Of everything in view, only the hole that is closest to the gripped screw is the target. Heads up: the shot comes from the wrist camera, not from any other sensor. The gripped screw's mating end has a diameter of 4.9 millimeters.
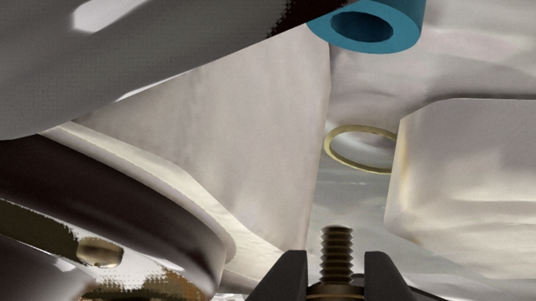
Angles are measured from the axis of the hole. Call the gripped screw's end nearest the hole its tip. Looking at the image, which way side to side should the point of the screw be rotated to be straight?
Right
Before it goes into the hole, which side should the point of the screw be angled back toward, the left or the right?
It should be angled back toward the right.
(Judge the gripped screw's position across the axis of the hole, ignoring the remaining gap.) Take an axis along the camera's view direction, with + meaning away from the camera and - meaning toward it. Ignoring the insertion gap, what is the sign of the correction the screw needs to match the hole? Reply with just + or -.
-
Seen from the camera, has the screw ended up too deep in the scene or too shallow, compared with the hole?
Too deep
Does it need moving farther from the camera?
No.
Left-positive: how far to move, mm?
1.9 mm
